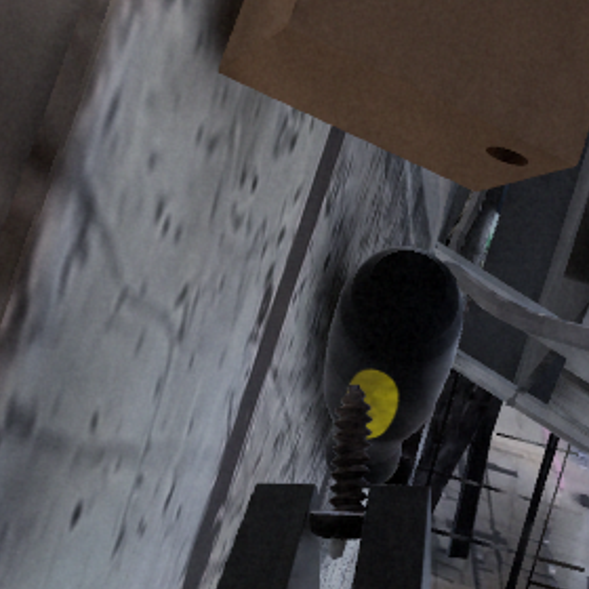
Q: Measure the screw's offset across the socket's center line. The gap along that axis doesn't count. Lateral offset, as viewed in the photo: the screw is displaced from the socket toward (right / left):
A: Left

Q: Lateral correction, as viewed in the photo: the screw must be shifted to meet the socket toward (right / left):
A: Right

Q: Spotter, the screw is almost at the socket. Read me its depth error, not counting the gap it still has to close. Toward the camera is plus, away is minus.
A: +2 mm

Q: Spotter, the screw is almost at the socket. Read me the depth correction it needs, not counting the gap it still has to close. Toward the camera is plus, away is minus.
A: -2 mm

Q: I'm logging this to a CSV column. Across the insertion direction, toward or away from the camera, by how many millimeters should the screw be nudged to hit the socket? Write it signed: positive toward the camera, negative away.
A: -2

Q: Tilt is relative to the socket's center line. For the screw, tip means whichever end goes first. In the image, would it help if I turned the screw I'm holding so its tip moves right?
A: Yes

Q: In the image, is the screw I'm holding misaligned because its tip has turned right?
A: No

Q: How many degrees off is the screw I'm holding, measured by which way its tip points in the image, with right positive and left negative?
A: -15.2°
